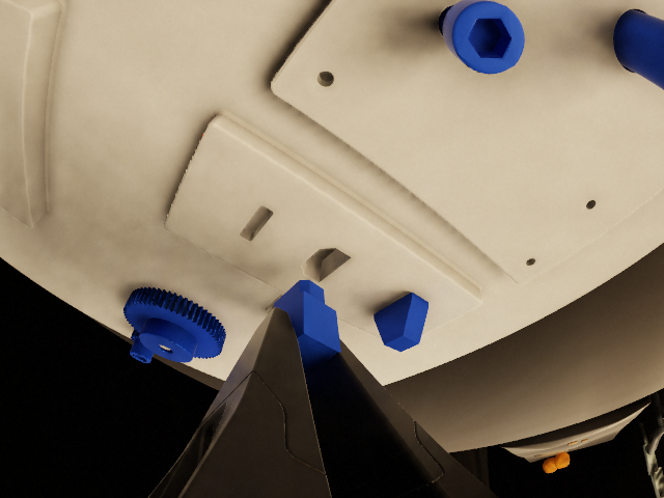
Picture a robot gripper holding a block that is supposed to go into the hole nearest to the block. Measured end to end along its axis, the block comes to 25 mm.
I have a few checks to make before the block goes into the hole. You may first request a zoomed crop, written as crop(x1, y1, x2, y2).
crop(200, 200, 380, 380)
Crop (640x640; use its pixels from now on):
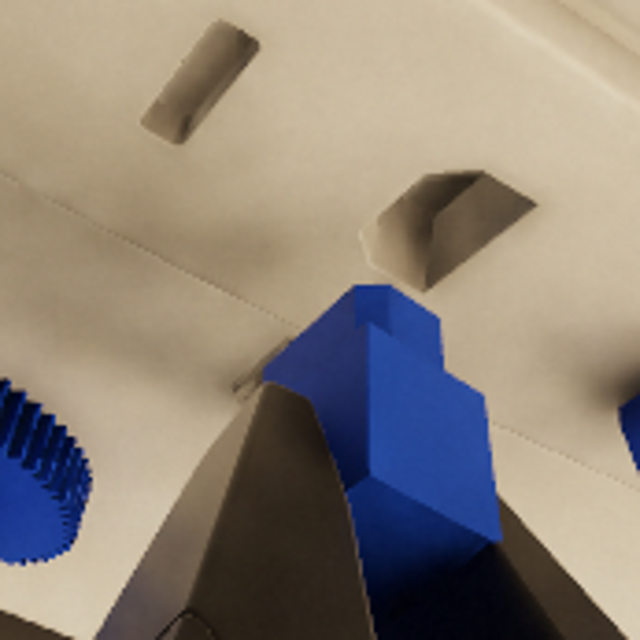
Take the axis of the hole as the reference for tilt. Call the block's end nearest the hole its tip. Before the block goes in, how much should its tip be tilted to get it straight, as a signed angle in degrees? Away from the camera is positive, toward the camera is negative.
-14°
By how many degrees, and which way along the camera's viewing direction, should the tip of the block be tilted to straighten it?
14° toward the camera
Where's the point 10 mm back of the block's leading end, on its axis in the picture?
(342, 431)
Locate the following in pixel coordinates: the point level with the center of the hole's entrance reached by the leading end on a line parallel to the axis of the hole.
(369, 224)
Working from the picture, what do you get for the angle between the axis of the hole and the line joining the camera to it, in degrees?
50°
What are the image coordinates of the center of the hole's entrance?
(436, 229)
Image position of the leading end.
(343, 349)
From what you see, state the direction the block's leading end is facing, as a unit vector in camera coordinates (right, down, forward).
[-0.07, -0.55, 0.83]
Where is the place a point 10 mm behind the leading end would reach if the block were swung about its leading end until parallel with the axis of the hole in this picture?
(325, 446)
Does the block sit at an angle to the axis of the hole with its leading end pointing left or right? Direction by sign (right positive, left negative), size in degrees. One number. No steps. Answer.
-7
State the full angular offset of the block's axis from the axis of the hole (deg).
16°
